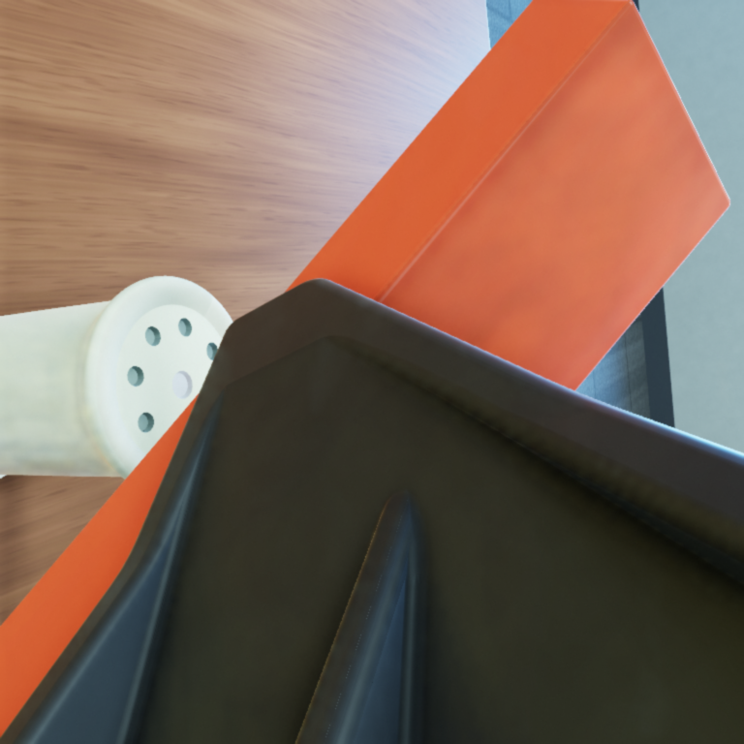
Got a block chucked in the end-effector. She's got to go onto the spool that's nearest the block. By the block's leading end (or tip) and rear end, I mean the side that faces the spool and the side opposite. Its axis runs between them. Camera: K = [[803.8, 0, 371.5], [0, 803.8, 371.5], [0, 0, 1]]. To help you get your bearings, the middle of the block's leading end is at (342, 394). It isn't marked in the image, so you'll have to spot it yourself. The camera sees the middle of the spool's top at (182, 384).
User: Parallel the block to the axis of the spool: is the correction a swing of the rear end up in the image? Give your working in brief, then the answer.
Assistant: Leading end at (342, 394)
10 mm back along its center line: (387, 434)
If it were straight, that would be at (422, 390)
The difference has a component of 41.1 px down in the image
At about 9.8 px/mm, that's 41.1 / 9.8 = 4.2 mm
Its rear end leans asin(4.2 / 10) = 25° that way, so its leading end points up in the image
Final answer: yes

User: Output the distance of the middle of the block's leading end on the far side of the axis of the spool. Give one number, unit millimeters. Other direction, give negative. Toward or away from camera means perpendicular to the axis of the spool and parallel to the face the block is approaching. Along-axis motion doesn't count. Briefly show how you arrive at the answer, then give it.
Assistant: Leading end at (342, 394), spool at (182, 384)
Gap along the axis ≈ 28.7 mm
Pushed straight on, it lands at (156, 402)
Its miss has a component of 26.5 px toward the camera
Scale that way ≈ 5.61 px/mm
Offset = 26.5 / 5.61 = 4.7 mm
Final answer: -4.7

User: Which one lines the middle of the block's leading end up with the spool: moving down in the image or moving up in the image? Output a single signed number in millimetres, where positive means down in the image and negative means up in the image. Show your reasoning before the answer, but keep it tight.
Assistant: Leading end at (342, 394), spool at (182, 384)
Gap along the axis ≈ 28.7 mm
Pushed straight on, it lands at (156, 402)
Its miss has a component of 16.9 px down in the image
Scale that way ≈ 7.62 px/mm
Offset = 16.9 / 7.62 = 2.2 mm
Final answer: -2.2

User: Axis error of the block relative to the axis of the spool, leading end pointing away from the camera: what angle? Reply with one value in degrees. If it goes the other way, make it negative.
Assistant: 28
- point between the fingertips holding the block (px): (372, 380)
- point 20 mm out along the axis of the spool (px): (303, 377)
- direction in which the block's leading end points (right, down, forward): [-0.48, -0.38, 0.79]
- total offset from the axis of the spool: 5.2 mm
